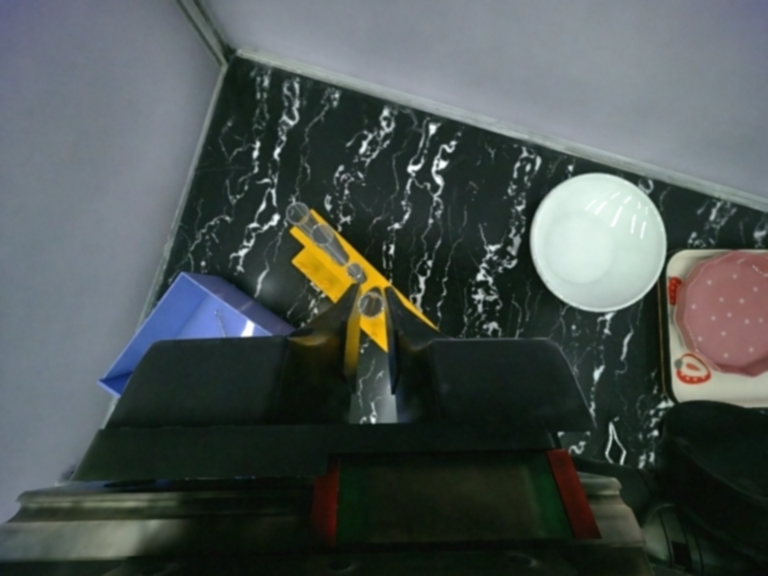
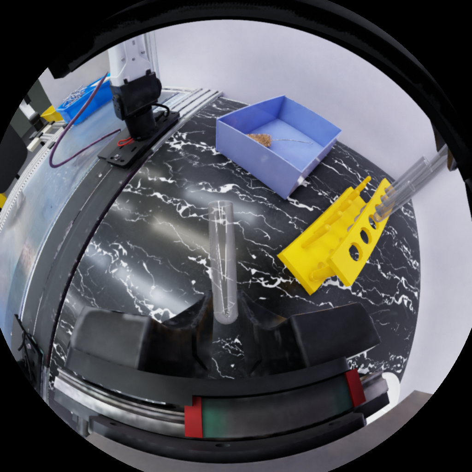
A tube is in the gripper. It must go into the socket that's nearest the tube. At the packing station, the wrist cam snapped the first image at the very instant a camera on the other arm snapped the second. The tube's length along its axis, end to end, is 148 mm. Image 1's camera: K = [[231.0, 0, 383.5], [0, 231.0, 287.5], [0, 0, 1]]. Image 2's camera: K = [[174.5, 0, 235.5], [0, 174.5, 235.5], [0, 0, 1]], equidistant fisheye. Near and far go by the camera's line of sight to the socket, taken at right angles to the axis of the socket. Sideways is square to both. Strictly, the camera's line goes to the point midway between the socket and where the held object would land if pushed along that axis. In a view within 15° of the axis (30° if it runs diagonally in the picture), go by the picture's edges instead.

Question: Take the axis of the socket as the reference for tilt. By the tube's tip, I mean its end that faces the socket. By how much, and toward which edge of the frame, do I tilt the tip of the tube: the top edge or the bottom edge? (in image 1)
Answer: 3° toward the bottom edge
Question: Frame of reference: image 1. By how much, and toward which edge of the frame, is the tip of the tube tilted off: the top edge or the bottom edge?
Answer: 3° toward the top edge
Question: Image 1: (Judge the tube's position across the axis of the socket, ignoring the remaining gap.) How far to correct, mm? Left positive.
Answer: -3.4 mm
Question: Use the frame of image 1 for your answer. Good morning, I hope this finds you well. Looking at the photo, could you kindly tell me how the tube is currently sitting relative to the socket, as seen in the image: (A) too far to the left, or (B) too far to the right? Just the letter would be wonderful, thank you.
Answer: A
